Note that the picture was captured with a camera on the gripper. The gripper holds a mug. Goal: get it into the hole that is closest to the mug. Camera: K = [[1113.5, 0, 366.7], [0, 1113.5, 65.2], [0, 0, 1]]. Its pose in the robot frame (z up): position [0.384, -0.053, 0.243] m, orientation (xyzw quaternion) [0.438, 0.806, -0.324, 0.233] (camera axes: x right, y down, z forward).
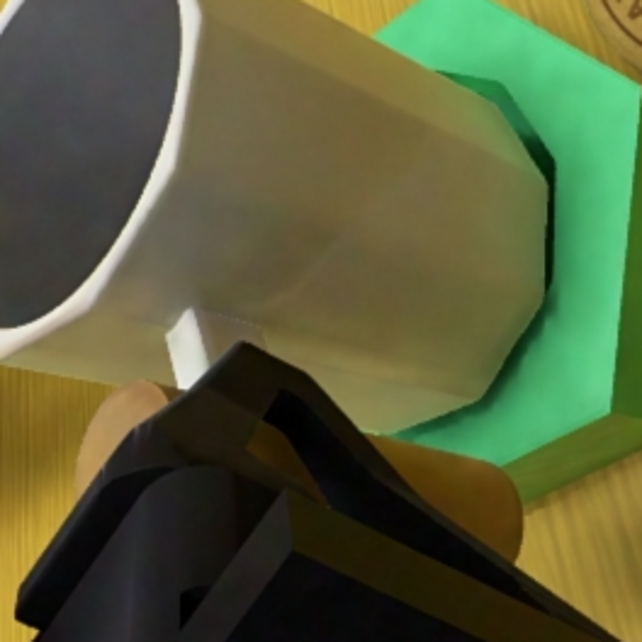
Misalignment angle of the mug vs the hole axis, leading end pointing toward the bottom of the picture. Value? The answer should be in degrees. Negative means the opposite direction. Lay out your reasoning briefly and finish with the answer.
Leading end at x=412, y=254
50 mm back along its center line: x=263, y=203
If it were straight, that would be at x=263, y=207
The difference has a component of 4.1 px toward the top of the picture
At about 4.75 px/mm, that's 4.1 / 4.75 = 0.9 mm
Its back end leans asin(0.9 / 50) = 1° that way, so its leading end points toward the bottom of the picture
Answer: 1
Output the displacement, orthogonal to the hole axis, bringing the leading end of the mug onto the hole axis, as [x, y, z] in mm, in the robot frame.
[-2.8, -5.7, 0.0]
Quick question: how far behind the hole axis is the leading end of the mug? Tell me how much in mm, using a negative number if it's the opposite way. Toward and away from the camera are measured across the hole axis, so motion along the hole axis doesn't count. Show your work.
Leading end at x=412, y=254, hole at x=408, y=234
Gap along the axis ≈ 1.6 mm
Pushed straight in, it lands at x=416, y=256
Its miss has a component of 13.8 px toward the viewer
Scale that way ≈ 3.06 px/mm
Offset = 13.8 / 3.06 = 4.5 mm
Answer: -4.5
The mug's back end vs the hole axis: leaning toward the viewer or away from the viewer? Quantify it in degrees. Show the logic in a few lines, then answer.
If it were straight, the mug would be seen about 41° from end-on
It's seen about 42° from end-on
Its back end leans 42 - 41 = 1° away from the viewer, so its leading end points toward the viewer
Answer: 1° away
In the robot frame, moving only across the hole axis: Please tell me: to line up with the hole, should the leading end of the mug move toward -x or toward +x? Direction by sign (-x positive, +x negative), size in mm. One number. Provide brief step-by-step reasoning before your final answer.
Move toward the bottom of the picture ≈ -4.5 mm, along [0.95, 0.31, 0.00]
Move away from the viewer ≈ 4.5 mm, along [0.31, -0.95, 0.00]
x: -4.5 × 0.95 + 4.5 × 0.31 = -2.9 mm
Answer: 2.9
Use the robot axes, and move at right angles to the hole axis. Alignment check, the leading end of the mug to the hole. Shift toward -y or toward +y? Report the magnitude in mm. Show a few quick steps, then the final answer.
Move toward the bottom of the picture ≈ -4.5 mm, along [0.95, 0.31, 0.00]
Move away from the viewer ≈ 4.5 mm, along [0.31, -0.95, 0.00]
y: -4.5 × 0.31 + 4.5 × -0.95 = -5.7 mm
Answer: 5.7 mm -y
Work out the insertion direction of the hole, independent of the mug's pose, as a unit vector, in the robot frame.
[0.00, 0.00, -1.00]
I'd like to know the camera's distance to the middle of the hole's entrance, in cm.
27.9 cm
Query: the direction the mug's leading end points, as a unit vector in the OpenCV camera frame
[0.66, 0.34, 0.67]
